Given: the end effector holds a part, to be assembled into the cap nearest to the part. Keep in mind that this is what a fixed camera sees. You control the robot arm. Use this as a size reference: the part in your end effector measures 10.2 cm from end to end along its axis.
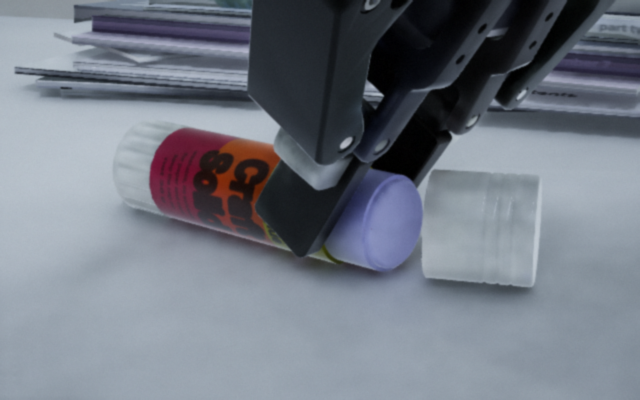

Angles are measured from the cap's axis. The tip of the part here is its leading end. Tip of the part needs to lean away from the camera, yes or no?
Yes
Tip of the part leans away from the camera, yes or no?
No
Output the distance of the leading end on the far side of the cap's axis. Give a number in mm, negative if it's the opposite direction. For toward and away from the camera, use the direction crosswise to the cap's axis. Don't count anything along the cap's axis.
2.0
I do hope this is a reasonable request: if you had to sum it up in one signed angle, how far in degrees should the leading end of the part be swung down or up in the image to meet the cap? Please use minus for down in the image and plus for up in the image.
+8°
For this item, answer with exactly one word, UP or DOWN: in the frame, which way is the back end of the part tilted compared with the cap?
UP
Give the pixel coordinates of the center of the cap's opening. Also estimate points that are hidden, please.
(429, 223)
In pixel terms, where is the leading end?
(398, 224)
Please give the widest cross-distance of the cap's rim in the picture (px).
101 px
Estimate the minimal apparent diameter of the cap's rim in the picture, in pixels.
14 px
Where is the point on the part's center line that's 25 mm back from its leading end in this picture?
(327, 207)
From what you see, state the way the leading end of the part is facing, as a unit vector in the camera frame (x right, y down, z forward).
[0.76, 0.18, -0.62]
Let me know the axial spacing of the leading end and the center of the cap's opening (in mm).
8.9 mm
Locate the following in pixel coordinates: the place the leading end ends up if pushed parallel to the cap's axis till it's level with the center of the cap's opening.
(430, 227)
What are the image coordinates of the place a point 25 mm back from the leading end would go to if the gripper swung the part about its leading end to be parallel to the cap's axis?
(308, 218)
